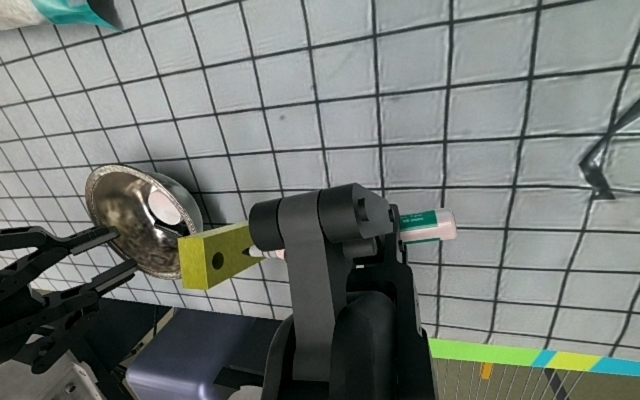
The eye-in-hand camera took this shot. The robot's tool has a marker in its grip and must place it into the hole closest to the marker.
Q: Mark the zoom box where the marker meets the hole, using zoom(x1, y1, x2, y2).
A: zoom(200, 220, 300, 320)
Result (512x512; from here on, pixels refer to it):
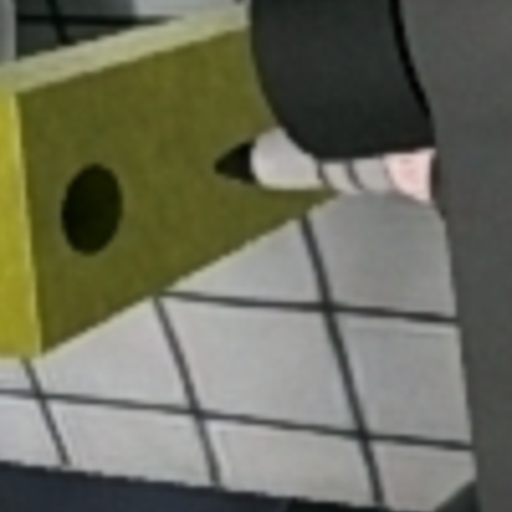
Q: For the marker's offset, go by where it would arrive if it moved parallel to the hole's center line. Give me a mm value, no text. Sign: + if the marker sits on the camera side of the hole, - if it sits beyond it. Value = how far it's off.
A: 6
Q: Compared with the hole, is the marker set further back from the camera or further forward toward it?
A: Further forward
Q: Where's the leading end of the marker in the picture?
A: (216, 167)
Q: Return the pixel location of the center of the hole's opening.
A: (92, 209)
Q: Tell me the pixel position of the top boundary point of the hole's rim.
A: (96, 164)
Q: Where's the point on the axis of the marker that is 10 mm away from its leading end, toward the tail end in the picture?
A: (280, 158)
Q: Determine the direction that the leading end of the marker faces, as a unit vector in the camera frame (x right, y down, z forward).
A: [-0.93, 0.18, 0.33]
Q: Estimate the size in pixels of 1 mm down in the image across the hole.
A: 7.3
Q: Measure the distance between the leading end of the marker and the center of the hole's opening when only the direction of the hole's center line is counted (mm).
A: 24 mm
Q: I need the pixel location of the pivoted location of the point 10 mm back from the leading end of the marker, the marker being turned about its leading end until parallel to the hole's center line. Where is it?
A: (281, 168)
